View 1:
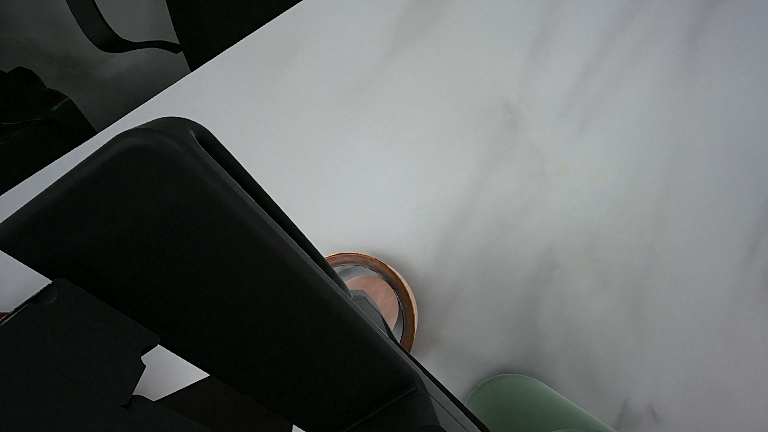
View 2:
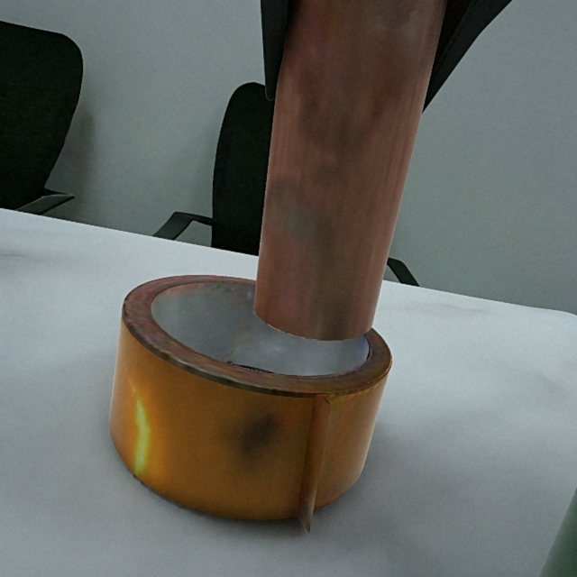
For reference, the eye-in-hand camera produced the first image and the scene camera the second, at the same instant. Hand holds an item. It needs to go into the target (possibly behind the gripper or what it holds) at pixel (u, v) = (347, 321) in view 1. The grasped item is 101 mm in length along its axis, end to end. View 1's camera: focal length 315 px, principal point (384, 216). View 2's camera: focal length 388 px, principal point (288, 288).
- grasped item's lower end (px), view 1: (366, 307)
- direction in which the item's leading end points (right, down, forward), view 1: [0.16, 0.08, 0.98]
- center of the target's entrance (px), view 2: (262, 320)
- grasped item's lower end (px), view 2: (312, 312)
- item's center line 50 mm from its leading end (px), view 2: (335, 169)
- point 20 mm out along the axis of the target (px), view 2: (274, 266)
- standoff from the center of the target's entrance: 6 mm
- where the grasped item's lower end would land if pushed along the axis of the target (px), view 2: (309, 326)
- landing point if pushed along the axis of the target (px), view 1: (368, 306)

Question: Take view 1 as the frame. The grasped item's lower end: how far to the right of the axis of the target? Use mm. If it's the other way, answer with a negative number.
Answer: 14

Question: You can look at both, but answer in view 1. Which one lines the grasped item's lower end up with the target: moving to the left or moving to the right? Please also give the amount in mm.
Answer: left, 14 mm

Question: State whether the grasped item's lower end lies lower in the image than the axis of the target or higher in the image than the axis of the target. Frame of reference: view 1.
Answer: higher

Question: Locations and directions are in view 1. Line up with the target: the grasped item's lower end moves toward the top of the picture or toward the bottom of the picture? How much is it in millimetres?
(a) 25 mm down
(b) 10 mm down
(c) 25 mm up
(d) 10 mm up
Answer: b

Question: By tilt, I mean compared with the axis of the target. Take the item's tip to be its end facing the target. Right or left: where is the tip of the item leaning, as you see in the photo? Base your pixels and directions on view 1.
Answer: right

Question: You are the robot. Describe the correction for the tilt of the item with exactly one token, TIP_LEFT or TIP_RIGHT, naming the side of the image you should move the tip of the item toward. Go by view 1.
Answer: TIP_LEFT

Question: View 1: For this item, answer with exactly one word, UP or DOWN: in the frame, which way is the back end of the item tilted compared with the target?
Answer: DOWN
